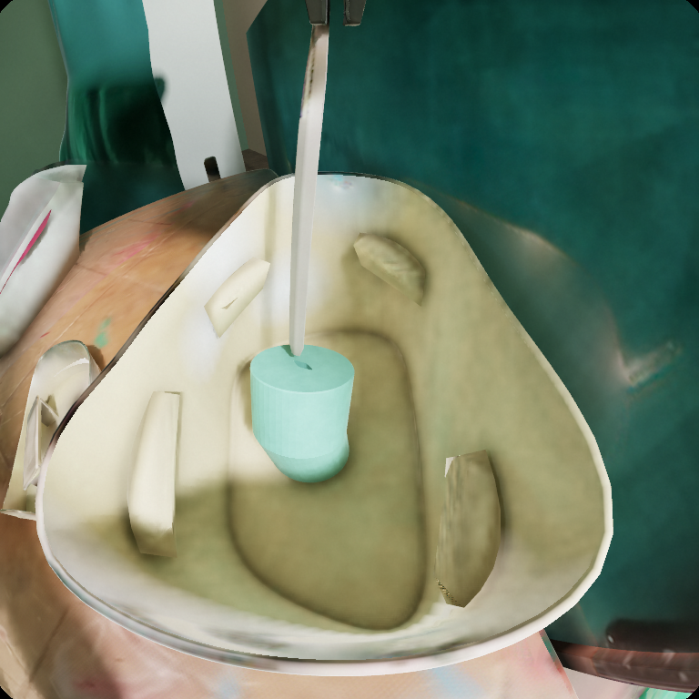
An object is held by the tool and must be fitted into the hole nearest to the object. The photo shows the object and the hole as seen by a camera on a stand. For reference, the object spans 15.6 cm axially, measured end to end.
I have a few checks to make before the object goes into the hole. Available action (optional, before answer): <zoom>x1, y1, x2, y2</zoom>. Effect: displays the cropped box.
<zoom>230, 280, 350, 400</zoom>
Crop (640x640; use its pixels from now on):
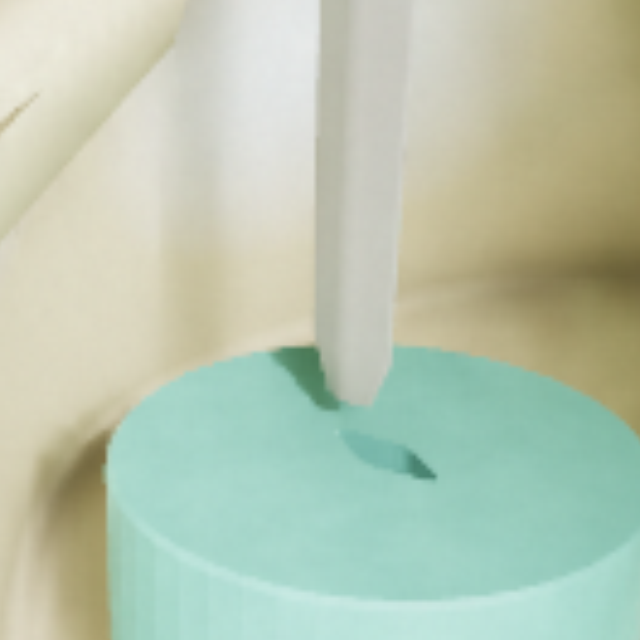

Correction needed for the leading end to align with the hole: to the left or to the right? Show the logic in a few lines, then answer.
Leading end at x=348, y=398, hole at x=385, y=454
Gap along the axis ≈ 4.2 mm
Pushed straight in, it lands at x=346, y=444
Its miss has a component of 39.2 px to the left
Scale that way ≈ 12.14 px/mm
Offset = 39.2 / 12.14 = 3.2 mm
=> Right

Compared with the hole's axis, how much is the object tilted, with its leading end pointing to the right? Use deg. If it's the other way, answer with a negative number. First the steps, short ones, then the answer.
Leading end at x=348, y=398
30 mm back along its center line: x=358, y=53
If it were straight, that would be at x=370, y=36
The difference has a component of 10.7 px to the left
At about 13.42 px/mm, that's 10.7 / 13.42 = 0.8 mm
Its tail end leans asin(0.8 / 30) = 2° that way, so its leading end points to the right
=> +2

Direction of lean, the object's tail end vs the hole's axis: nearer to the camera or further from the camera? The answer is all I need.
Nearer

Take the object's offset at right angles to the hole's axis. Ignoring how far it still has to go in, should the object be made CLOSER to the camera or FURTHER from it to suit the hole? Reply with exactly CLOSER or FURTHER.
CLOSER

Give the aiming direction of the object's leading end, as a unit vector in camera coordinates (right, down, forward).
[-0.10, 0.84, 0.53]

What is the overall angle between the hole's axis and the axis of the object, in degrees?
8 deg
